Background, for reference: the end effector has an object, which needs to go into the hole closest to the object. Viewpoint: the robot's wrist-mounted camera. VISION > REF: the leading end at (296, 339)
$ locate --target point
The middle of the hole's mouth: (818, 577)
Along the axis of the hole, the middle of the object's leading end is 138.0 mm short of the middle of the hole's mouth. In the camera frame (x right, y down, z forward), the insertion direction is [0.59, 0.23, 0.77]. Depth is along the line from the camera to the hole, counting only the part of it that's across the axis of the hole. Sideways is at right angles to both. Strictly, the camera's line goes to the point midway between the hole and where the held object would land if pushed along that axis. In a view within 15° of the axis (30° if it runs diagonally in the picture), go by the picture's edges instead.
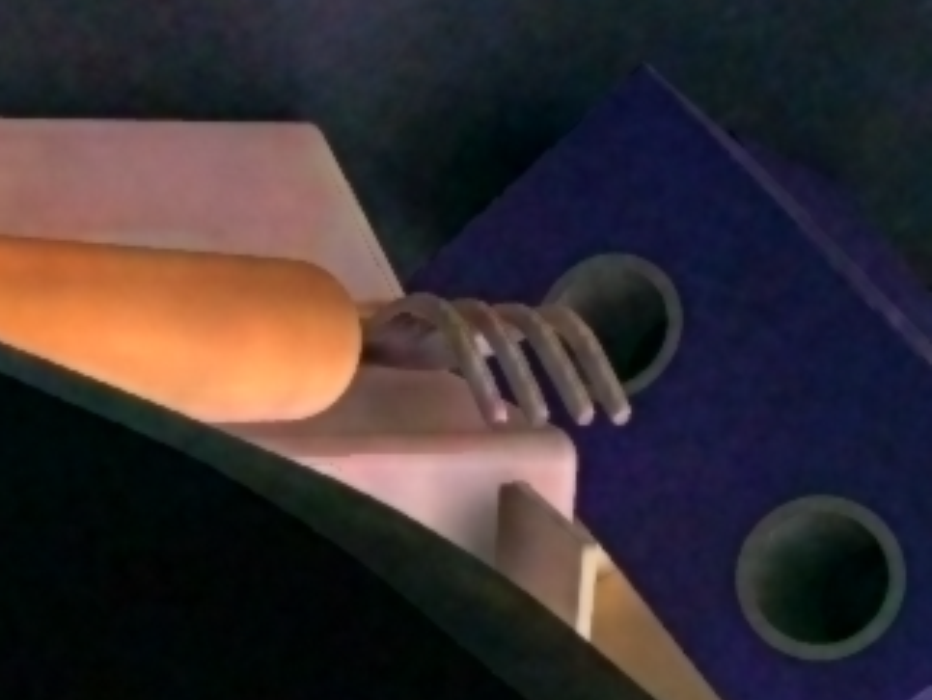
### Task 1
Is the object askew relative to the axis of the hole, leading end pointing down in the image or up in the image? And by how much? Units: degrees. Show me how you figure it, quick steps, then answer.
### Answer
Leading end at (296, 339)
30 mm back along its center line: (103, 337)
If it were straight, that would be at (115, 258)
The difference has a component of 77.2 px down in the image
At about 12.34 px/mm, that's 77.2 / 12.34 = 6.3 mm
Its rear end leans asin(6.3 / 30) = 12° that way, so its leading end points up in the image
So: up, 12 degrees

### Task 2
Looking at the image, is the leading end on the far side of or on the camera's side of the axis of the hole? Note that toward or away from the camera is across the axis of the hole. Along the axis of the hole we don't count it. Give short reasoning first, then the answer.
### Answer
Leading end at (296, 339), hole at (818, 577)
Gap along the axis ≈ 138.0 mm
Pushed straight in, it lands at (777, 555)
Its miss has a component of 47.1 px away from the camera
Scale that way ≈ 7.24 px/mm
Offset = 47.1 / 7.24 = 6.5 mm
So: far side
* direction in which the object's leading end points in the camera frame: [0.63, 0.01, 0.78]
